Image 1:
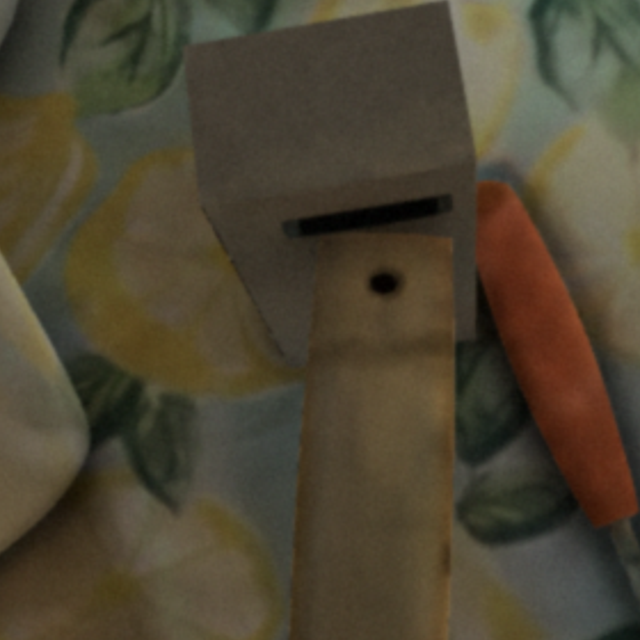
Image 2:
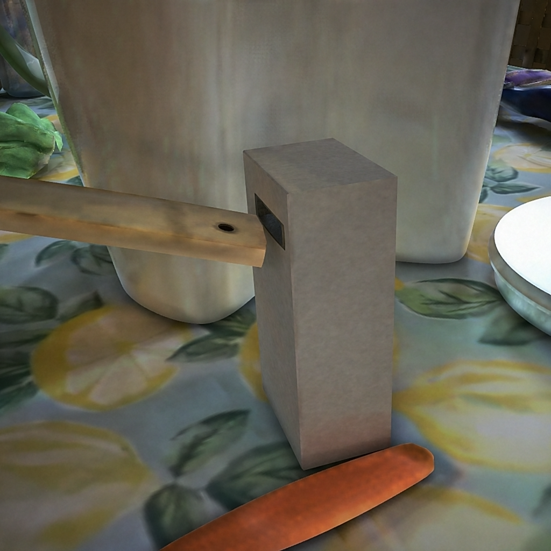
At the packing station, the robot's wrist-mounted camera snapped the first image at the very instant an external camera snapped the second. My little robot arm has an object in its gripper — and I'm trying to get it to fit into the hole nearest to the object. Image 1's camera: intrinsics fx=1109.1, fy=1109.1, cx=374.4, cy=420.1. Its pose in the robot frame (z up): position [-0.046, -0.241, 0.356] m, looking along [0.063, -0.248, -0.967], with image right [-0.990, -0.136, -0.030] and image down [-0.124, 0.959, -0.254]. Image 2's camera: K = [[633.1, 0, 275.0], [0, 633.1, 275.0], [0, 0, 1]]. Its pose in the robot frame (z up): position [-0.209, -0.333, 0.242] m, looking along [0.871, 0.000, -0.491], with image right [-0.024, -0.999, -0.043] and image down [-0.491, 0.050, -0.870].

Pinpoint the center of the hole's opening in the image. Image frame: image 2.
[269, 221]
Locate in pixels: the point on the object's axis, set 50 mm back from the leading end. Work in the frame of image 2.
[102, 216]
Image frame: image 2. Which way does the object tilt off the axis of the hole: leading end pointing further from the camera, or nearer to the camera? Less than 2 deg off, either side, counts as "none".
none
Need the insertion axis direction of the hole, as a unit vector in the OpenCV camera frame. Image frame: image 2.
[0.95, -0.18, 0.24]
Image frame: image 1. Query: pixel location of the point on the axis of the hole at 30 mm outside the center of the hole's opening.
[389, 363]
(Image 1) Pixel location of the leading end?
[384, 240]
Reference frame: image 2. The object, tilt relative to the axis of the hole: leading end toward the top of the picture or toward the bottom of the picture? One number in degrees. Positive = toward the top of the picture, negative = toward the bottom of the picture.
-18
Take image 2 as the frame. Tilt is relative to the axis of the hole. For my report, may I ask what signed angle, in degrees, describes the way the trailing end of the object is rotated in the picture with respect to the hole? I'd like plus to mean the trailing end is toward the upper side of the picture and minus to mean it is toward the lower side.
+18°
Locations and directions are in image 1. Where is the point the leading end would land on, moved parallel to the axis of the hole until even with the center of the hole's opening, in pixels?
[382, 227]
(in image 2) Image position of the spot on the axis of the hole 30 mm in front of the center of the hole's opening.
[175, 236]
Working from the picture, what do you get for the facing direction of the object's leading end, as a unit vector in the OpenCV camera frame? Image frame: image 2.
[0.96, 0.14, 0.23]
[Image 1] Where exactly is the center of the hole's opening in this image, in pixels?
[367, 217]
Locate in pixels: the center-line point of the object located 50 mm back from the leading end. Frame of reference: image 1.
[376, 463]
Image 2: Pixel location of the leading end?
[263, 241]
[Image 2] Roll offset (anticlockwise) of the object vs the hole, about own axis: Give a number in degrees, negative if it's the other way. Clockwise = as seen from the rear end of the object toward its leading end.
-5
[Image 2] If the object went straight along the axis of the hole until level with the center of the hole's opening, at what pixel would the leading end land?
[272, 239]
